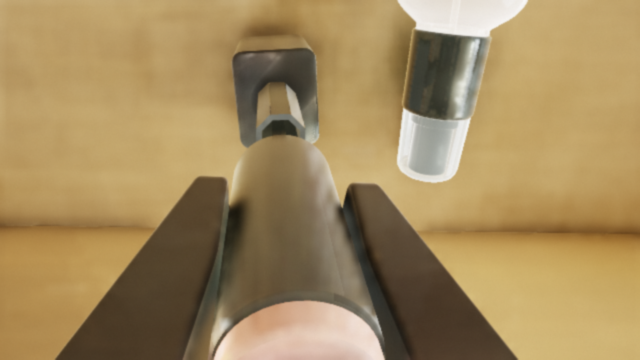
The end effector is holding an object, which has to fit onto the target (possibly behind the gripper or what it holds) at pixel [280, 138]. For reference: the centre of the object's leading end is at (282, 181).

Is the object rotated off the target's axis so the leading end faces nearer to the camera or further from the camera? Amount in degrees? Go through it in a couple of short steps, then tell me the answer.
Leading end at (282, 181)
30 mm back along its center line: (291, 282)
If it were straight, that would be at (291, 282)
The difference has a component of 0.2 px further from the camera
At about 7.14 px/mm, that's 0.2 / 7.14 = 0.0 mm
Its tail end leans asin(0.0 / 30) = 0° that way
=> 0°
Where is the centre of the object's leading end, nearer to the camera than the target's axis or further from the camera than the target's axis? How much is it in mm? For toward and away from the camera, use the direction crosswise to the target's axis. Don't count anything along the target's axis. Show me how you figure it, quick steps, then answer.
Leading end at (282, 181), target at (280, 138)
Gap along the axis ≈ 34.2 mm
Pushed straight on, it lands at (277, 126)
Its miss has a component of 12.5 px nearer to the camera
Scale that way ≈ 3.92 px/mm
Offset = 12.5 / 3.92 = 3.2 mm
=> 3.2 mm nearer
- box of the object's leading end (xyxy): [233, 134, 330, 224]
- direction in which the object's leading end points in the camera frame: [-0.11, -0.39, 0.91]
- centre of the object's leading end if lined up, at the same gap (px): (286, 197)
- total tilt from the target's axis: 0°
